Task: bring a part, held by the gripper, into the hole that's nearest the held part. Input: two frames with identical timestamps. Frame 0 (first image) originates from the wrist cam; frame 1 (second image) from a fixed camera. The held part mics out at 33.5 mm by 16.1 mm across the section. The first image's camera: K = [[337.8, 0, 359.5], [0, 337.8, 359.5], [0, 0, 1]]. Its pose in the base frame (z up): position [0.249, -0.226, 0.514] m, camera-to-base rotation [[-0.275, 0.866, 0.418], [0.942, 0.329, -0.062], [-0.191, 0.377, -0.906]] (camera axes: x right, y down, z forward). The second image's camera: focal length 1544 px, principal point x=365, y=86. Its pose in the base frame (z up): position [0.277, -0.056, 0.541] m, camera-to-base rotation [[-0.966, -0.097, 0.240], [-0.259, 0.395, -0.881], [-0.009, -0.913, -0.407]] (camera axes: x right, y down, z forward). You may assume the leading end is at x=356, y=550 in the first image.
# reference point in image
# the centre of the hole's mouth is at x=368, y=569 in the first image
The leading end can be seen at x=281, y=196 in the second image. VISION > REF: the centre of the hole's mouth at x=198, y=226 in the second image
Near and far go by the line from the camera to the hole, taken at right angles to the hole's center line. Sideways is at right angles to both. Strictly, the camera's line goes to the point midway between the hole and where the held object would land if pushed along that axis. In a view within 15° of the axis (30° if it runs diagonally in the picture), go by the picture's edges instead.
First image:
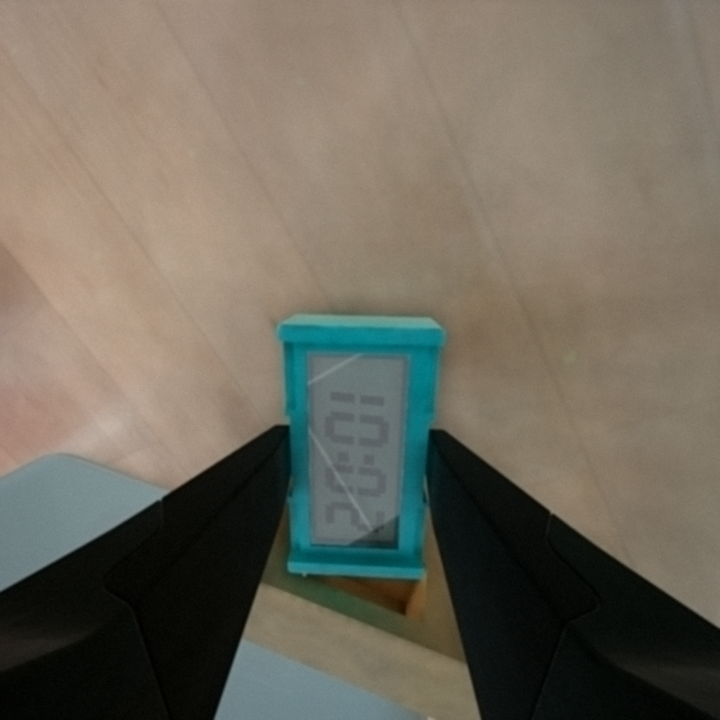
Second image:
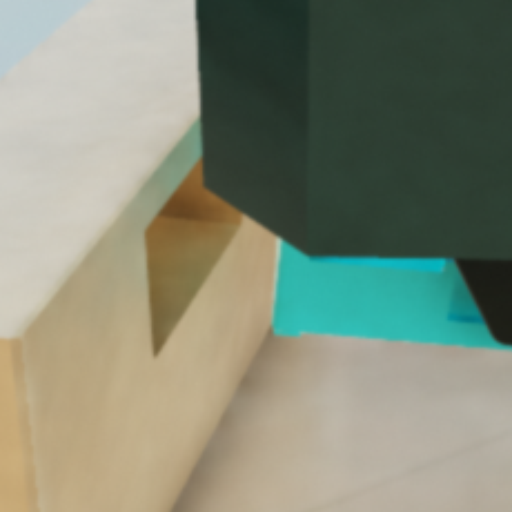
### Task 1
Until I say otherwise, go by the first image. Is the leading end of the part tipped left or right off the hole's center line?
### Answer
right
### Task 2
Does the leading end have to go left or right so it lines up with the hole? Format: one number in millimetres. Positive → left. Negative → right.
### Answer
-4.8
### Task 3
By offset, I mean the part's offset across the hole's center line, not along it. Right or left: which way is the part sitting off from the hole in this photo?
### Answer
left
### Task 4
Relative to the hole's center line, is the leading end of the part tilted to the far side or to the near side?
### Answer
near side
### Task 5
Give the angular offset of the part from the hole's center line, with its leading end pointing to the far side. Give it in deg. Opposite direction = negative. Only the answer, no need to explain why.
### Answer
-5
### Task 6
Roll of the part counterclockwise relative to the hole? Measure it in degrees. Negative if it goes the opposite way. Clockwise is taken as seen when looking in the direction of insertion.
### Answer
+9
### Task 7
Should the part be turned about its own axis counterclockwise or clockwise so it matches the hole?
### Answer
clockwise
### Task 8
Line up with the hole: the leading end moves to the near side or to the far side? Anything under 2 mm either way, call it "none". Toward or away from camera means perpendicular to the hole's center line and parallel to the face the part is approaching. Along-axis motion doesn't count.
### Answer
far side
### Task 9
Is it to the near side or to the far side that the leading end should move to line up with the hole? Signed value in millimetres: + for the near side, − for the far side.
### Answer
-3.3
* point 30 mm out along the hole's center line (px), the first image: x=398, y=495
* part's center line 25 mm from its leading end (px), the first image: x=358, y=468
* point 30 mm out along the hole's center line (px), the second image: x=439, y=252
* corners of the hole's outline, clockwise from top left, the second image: x=237, y=108, x=242, y=223, x=153, y=361, x=144, y=230
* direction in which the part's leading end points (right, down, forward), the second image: [-0.99, -0.10, -0.07]
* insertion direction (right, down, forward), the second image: [-0.97, -0.08, 0.21]
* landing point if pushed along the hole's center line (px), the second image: x=210, y=189
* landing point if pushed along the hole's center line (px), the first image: x=349, y=571
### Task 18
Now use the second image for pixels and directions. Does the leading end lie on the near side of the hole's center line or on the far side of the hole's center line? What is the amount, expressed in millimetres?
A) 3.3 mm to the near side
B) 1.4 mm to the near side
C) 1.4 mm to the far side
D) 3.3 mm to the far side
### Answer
D
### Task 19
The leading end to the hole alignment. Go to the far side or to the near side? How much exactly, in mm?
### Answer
near side, 3.3 mm
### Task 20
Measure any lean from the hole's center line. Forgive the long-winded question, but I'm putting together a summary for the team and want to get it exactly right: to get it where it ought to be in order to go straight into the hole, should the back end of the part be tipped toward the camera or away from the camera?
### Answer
Toward
